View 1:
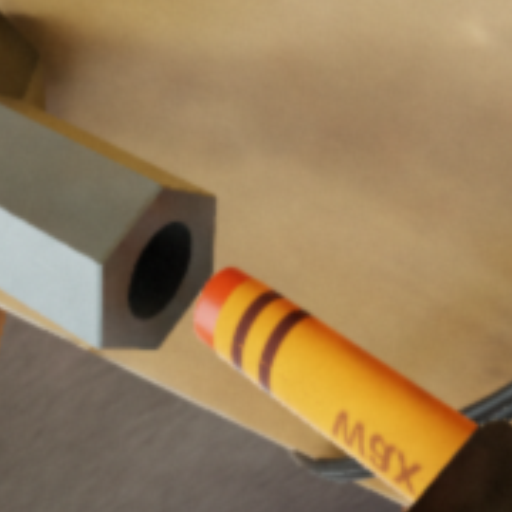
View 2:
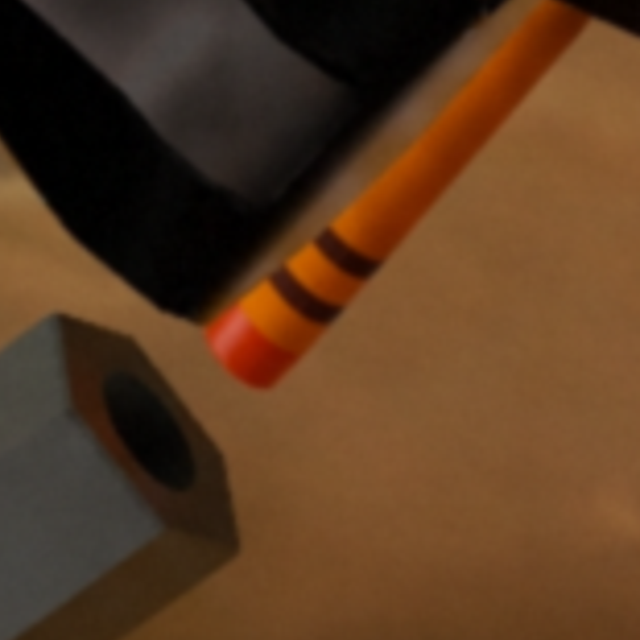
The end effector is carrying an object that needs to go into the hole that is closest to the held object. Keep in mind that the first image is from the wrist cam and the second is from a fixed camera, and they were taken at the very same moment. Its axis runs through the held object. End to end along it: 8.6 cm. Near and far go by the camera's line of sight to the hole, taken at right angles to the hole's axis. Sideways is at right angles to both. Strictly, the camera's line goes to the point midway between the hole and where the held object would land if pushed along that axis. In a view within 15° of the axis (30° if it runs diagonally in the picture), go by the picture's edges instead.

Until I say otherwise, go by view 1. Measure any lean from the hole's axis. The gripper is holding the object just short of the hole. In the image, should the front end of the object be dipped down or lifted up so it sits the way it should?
down
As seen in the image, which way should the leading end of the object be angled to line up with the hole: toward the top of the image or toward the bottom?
bottom
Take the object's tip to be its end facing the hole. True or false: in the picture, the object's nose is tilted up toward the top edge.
True
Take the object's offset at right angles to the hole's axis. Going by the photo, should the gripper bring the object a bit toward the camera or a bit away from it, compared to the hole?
A bit away from the camera, 1 mm.
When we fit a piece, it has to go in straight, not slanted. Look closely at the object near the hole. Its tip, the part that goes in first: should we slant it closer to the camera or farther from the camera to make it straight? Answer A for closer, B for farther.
A
